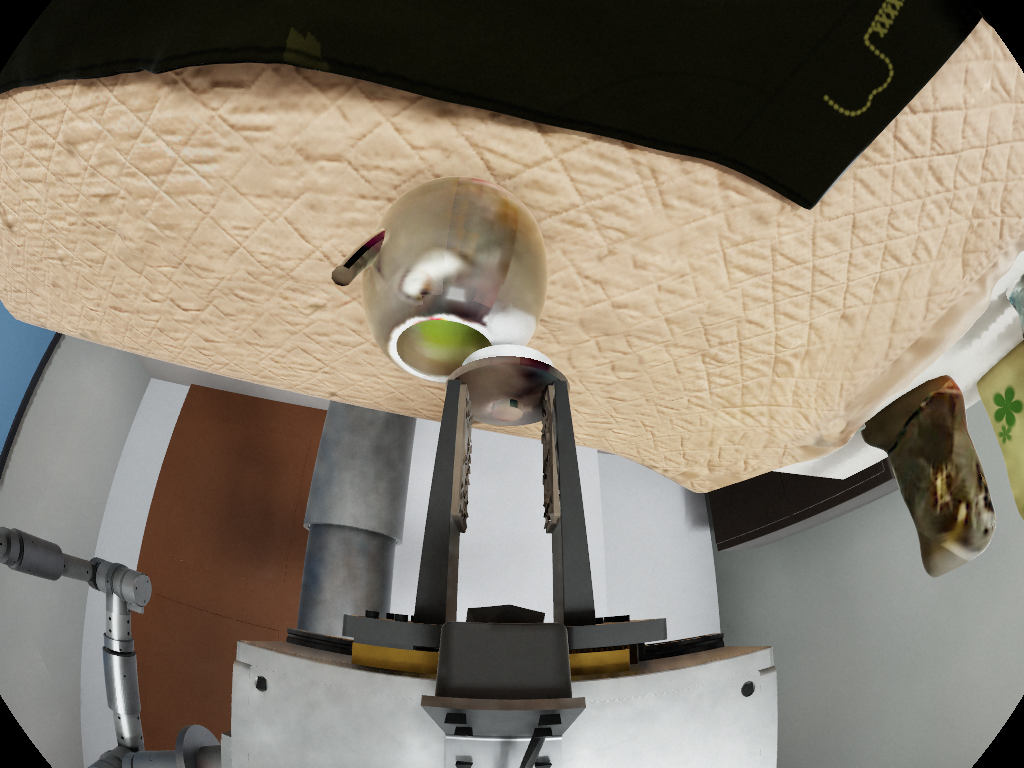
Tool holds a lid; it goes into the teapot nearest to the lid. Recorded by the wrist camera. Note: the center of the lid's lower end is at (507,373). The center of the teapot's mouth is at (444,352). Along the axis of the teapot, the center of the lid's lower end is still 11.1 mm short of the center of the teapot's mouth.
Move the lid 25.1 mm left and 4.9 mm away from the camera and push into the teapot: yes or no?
Yes. It's already straight, so go ahead.

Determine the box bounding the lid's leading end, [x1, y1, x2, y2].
[461, 344, 554, 396]

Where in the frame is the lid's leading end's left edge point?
(461,369)

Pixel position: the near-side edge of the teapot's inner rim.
(443,319)

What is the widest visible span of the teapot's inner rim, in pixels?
98 px

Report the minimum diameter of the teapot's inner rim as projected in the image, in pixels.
59 px

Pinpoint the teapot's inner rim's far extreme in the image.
(445,379)

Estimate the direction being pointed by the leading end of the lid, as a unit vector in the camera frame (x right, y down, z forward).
[0.01, -0.85, 0.53]

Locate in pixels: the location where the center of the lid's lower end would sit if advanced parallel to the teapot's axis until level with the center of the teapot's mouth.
(508,349)
